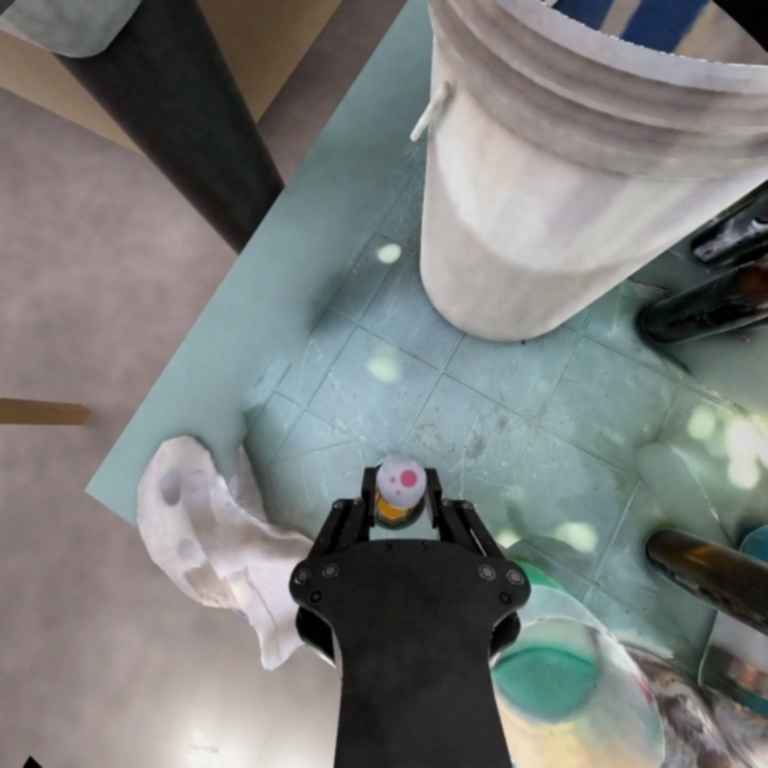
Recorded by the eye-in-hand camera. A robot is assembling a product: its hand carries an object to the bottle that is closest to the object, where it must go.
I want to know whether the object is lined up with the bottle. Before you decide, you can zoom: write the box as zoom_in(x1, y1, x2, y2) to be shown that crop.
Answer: zoom_in(310, 410, 470, 570)
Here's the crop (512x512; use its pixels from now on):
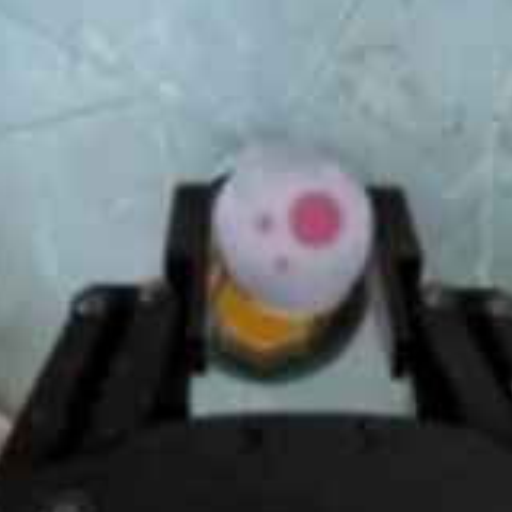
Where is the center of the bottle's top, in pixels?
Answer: (263, 316)
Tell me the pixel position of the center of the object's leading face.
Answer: (287, 225)
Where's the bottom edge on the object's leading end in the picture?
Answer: (289, 306)
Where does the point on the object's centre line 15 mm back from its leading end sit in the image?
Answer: (293, 230)
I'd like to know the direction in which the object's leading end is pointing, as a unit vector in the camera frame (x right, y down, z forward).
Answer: [-0.01, 0.27, 0.96]
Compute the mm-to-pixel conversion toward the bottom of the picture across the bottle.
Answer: 5.3
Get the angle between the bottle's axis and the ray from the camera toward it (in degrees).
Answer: 14 deg
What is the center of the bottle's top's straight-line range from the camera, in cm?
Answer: 20.0 cm
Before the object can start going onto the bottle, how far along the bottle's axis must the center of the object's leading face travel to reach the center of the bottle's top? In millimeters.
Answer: Hard to tell from nearly end-on: about 0 to 17 mm. A side view would help.
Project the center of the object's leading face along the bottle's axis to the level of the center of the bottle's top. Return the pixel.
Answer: (287, 220)
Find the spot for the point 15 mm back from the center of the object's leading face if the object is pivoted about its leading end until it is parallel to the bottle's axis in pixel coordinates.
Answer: (287, 240)
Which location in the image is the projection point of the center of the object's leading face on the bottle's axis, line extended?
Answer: (262, 325)
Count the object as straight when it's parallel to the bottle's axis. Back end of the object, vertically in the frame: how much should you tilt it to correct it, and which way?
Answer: 6°, down
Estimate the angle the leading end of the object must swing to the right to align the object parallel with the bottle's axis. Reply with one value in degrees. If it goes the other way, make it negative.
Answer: 4
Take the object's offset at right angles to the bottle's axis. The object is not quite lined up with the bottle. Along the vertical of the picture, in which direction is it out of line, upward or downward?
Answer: Upward
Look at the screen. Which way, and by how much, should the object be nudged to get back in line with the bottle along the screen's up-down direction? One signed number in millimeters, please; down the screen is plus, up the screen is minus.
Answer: +18.4 mm
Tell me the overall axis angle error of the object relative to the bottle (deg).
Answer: 8 deg
